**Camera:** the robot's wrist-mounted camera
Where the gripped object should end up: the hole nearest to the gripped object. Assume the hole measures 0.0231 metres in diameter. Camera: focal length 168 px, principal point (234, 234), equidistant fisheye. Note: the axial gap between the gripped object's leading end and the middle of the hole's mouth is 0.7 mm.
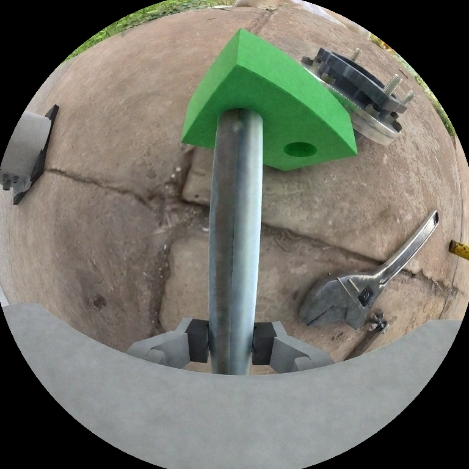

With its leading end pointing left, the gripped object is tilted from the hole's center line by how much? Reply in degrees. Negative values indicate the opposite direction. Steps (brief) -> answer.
Leading end at (240, 120)
50 mm back along its center line: (236, 222)
If it were straight, that would be at (234, 222)
The difference has a component of 1.8 px right
At about 2.37 px/mm, that's 1.8 / 2.37 = 0.8 mm
Its rear end leans asin(0.8 / 50) = 1° that way, so its leading end points left
Answer: 1
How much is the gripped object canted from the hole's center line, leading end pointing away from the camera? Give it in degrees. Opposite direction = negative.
1
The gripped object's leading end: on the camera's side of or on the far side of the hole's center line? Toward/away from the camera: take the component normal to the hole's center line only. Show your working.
Leading end at (240, 120), hole at (240, 122)
Gap along the axis ≈ 0.7 mm
Pushed straight in, it lands at (240, 119)
Its miss has a component of 2.9 px towards the camera
Scale that way ≈ 1.09 px/mm
Offset = 2.9 / 1.09 = 2.7 mm
Answer: Camera's side
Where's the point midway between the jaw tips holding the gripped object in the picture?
(231, 331)
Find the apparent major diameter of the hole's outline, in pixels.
46 px
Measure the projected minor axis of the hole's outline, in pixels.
24 px
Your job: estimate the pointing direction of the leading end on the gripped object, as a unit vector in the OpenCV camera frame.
[0.04, -1.00, -0.05]
